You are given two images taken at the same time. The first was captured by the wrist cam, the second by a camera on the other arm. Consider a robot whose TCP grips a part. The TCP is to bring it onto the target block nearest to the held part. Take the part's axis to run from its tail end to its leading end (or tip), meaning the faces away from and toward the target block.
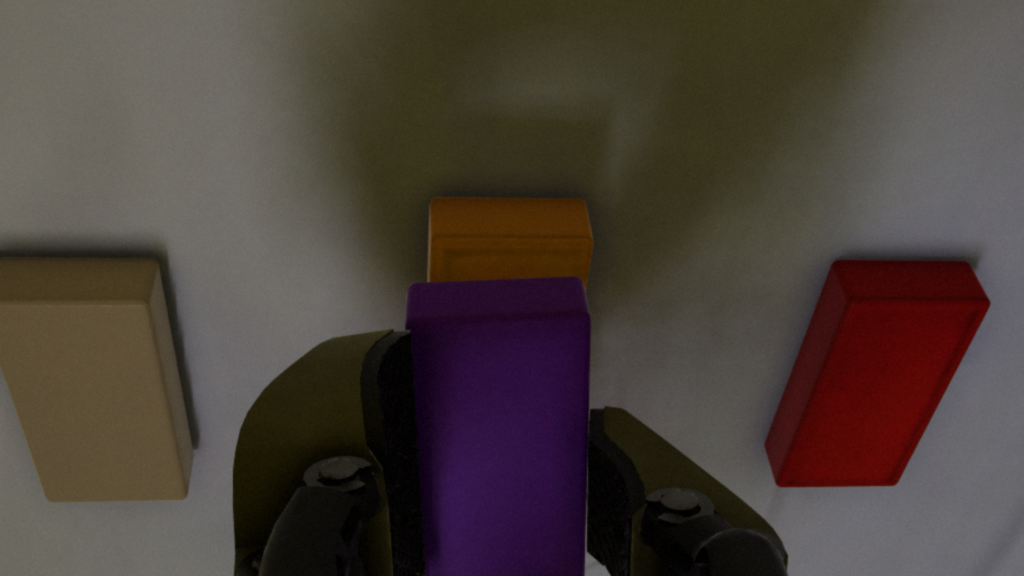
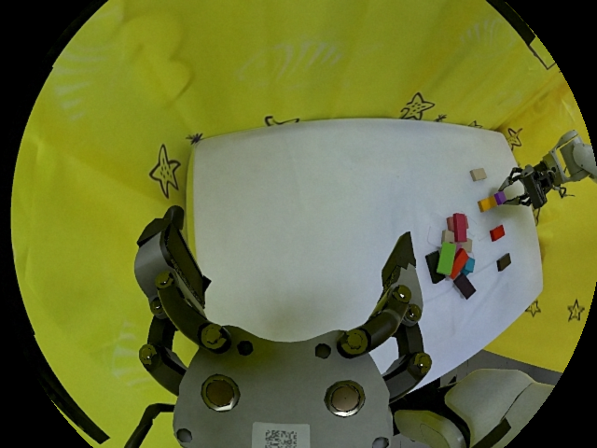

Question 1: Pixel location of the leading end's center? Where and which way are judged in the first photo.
(498, 420)

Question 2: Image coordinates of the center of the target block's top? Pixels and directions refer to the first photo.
(497, 406)

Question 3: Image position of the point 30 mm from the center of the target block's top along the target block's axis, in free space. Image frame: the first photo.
(508, 530)

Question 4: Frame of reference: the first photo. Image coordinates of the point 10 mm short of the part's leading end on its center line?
(501, 456)

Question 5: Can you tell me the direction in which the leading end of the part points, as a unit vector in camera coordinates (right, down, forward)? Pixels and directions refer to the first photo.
[-0.06, -0.51, 0.86]

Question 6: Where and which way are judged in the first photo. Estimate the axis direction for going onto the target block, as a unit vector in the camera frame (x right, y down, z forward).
[-0.08, -0.69, 0.72]

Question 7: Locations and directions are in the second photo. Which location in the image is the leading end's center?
(498, 198)

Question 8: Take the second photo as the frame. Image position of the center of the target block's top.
(490, 202)

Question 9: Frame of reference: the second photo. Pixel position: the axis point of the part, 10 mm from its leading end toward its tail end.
(501, 196)

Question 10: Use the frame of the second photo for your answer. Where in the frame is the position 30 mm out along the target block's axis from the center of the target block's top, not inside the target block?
(498, 199)

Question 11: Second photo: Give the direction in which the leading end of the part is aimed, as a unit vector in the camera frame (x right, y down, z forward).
[-0.23, 0.28, 0.93]

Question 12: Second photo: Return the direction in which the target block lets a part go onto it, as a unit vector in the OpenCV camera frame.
[-0.03, 0.20, 0.98]

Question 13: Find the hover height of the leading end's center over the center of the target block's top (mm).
19.4 mm

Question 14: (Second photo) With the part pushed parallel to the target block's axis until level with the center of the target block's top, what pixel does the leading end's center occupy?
(493, 200)

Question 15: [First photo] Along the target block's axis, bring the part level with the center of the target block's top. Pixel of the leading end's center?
(491, 342)

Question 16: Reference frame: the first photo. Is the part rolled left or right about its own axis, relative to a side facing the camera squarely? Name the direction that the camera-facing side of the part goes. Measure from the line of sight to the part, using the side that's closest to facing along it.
Right

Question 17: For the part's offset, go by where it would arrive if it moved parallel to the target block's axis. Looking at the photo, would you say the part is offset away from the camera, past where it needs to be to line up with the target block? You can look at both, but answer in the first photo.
No

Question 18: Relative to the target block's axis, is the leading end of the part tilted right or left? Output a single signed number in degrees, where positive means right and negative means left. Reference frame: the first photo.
0

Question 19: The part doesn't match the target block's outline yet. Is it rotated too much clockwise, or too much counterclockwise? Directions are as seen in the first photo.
It's rotated too much counterclockwise.

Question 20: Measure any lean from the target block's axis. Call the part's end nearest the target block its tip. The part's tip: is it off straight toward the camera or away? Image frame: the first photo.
Away, by 13°.

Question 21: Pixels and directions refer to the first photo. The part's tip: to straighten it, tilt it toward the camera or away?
Toward, by 13°.

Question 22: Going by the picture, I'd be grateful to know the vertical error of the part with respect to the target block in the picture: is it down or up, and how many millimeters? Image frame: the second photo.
Up, 2.4 mm

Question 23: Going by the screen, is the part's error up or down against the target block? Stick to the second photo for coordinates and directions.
The error is up on the screen.
